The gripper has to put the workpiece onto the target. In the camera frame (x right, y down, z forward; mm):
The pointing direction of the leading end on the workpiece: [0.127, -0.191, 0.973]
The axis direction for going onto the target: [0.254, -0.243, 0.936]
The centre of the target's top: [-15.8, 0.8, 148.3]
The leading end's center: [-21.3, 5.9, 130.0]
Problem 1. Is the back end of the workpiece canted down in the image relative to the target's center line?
No
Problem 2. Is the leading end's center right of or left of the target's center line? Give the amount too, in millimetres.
0 mm
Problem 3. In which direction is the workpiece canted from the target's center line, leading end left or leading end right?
Left
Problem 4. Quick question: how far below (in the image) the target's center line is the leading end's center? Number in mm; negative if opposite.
0
